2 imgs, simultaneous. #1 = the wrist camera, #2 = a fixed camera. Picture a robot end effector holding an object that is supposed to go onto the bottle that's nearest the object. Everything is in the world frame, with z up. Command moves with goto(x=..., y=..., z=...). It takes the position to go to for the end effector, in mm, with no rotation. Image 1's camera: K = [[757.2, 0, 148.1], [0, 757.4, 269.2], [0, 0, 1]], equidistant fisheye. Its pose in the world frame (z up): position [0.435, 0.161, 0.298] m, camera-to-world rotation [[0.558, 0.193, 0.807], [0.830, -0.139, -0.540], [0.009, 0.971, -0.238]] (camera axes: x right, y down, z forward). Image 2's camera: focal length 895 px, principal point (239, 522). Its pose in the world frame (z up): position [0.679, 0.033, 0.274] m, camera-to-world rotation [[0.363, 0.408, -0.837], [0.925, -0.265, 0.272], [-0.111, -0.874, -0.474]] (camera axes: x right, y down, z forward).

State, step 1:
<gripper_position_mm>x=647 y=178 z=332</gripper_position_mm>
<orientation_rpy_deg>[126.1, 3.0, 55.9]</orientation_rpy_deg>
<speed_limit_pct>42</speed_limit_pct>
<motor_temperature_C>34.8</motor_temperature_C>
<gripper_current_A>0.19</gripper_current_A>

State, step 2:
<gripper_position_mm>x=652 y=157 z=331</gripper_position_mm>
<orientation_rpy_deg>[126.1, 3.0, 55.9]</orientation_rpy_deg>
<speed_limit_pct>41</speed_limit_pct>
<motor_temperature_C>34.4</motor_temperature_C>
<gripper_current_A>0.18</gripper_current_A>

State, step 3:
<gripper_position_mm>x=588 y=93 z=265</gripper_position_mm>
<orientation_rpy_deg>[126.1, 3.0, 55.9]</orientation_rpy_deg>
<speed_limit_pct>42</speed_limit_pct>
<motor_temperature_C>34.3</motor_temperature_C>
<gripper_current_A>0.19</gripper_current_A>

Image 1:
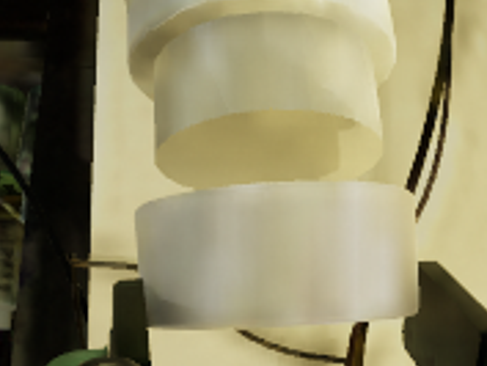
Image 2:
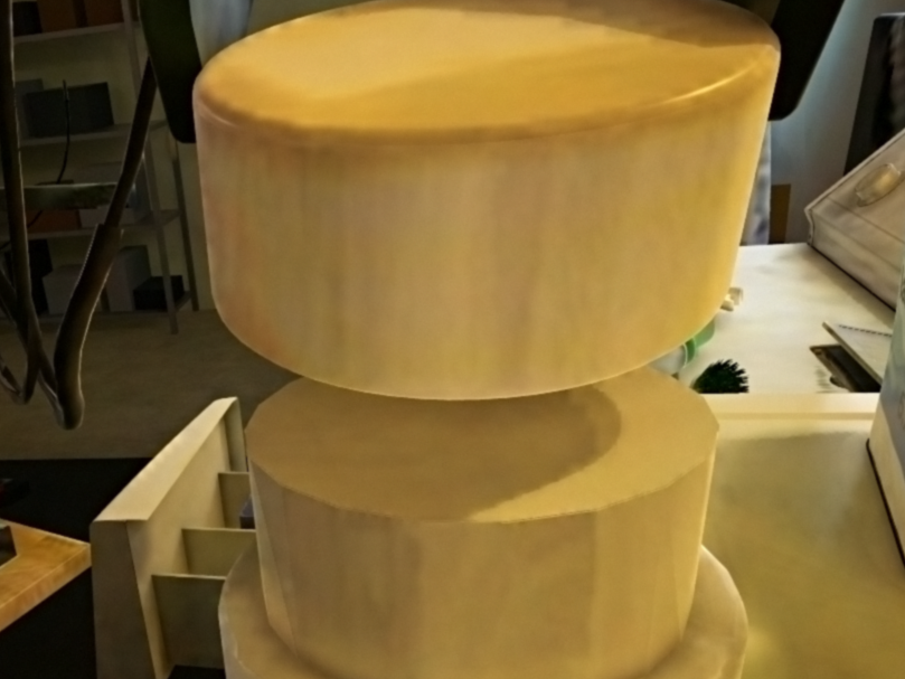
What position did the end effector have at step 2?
x=652 y=157 z=331
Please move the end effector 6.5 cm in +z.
goto(x=588, y=93, z=330)
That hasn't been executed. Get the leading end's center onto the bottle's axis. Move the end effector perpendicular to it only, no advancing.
goto(x=598, y=88, z=265)
